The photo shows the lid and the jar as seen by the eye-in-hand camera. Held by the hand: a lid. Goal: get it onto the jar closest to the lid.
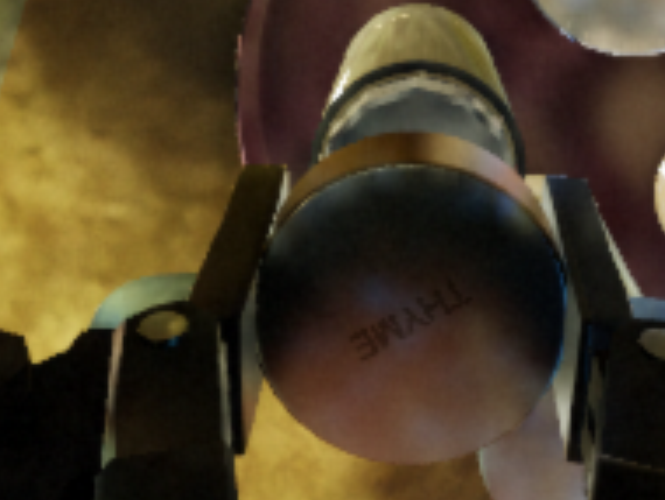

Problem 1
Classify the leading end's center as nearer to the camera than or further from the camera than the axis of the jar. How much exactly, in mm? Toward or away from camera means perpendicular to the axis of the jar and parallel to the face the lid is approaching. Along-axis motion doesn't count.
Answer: 0.1 mm nearer
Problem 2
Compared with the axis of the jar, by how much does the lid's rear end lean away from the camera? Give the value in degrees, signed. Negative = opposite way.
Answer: 0.9
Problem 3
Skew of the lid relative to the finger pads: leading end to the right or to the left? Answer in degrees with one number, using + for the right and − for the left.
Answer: 1.3
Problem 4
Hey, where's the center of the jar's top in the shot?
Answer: (418, 187)
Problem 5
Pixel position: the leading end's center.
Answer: (411, 272)
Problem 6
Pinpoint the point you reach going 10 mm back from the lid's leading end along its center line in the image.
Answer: (410, 306)
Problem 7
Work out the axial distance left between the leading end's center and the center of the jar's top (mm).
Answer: 35.8
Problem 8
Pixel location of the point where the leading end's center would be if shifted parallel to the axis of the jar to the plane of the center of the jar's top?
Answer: (413, 187)
